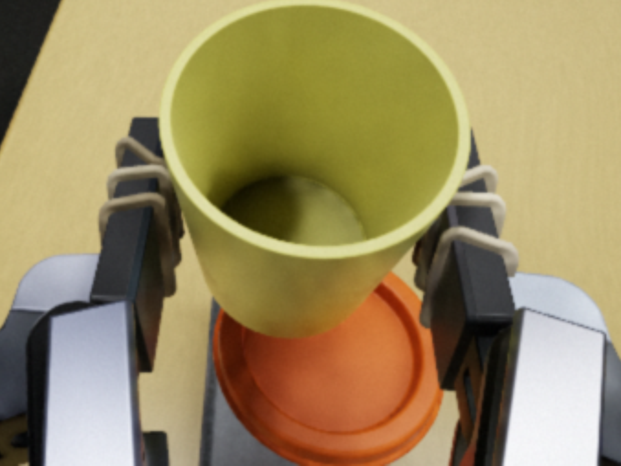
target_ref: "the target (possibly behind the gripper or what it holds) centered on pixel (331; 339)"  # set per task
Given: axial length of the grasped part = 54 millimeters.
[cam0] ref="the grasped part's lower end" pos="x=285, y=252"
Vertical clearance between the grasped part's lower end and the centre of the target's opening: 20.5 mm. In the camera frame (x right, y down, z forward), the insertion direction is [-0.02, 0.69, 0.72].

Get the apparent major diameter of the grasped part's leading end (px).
176
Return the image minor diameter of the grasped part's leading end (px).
162
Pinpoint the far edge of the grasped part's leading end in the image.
x=306, y=179
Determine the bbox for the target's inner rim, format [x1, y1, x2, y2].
[243, 262, 421, 431]
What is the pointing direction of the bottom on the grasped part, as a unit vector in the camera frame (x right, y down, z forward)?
[0.03, 0.55, 0.84]
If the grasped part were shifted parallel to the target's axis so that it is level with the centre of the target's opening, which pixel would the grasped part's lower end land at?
x=276, y=301
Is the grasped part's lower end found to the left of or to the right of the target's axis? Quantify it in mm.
13.8 mm left
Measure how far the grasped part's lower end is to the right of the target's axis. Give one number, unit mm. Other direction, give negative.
-13.8
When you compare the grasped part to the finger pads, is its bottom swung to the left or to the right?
left
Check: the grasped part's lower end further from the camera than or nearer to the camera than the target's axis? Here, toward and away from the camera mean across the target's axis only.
further
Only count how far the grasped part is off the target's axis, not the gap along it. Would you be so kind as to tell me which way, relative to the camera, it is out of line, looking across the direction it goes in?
Away from the camera
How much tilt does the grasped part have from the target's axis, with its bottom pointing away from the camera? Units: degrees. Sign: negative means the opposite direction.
11
